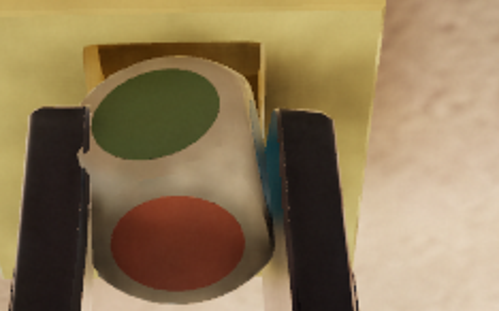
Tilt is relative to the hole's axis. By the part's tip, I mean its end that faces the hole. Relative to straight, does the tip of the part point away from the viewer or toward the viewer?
away
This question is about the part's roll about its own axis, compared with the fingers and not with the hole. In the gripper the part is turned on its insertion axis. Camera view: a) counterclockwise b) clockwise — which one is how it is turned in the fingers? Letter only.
a
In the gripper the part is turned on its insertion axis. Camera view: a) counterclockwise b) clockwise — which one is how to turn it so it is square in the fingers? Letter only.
b
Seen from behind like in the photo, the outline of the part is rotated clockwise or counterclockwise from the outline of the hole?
counterclockwise
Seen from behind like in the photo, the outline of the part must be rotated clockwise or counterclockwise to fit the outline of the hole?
clockwise
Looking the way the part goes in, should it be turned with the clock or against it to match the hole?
With it
